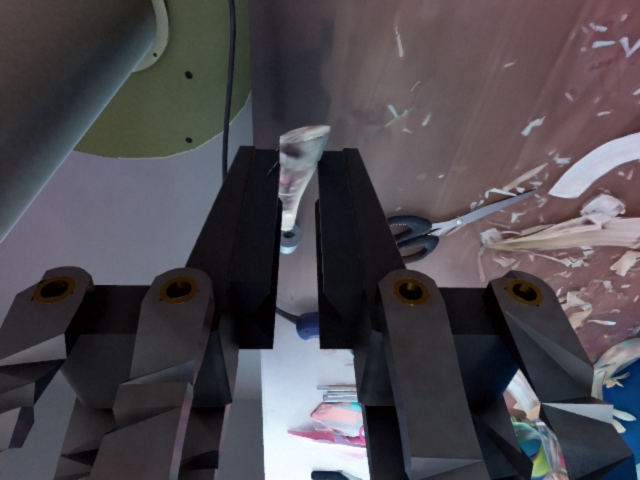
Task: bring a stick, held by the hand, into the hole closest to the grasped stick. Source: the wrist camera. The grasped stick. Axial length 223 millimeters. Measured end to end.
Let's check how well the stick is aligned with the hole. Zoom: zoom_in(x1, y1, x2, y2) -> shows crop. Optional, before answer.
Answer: zoom_in(230, 180, 330, 280)
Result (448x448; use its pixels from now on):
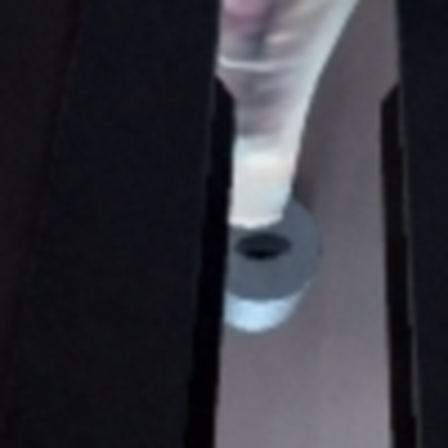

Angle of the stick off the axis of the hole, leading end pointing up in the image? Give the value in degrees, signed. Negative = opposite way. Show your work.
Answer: Leading end at [254, 216]
50 mm back along its center line: [261, 183]
If it were straight, that would be at [266, 159]
The difference has a component of 24.2 px down in the image
At about 6.83 px/mm, that's 24.2 / 6.83 = 3.5 mm
Its back end leans asin(3.5 / 50) = 4° that way, so its leading end points up in the image
Final answer: +4

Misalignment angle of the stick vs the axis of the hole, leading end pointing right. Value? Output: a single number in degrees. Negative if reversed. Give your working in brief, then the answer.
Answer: Leading end at [254, 216]
50 mm back along its center line: [261, 183]
If it were straight, that would be at [266, 159]
The difference has a component of 4.4 px left
At about 6.96 px/mm, that's 4.4 / 6.96 = 0.6 mm
Its back end leans asin(0.6 / 50) = 1° that way, so its leading end points right
Final answer: +1

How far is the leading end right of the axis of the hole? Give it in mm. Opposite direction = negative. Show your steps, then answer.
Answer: Leading end at [254, 216], hole at [263, 246]
Gap along the axis ≈ 16.2 mm
Pushed straight in, it lands at [251, 230]
Its miss has a component of 12.1 px left
Scale that way ≈ 5.56 px/mm
Offset = 12.1 / 5.56 = 2.2 mm
Final answer: -2.2

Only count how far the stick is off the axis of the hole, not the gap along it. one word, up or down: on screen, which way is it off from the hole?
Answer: up

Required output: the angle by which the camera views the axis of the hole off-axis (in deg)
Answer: 9°

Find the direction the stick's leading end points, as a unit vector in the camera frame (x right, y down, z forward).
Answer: [-0.10, 0.06, 0.99]

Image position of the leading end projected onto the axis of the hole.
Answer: [266, 232]

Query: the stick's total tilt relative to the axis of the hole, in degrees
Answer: 4°
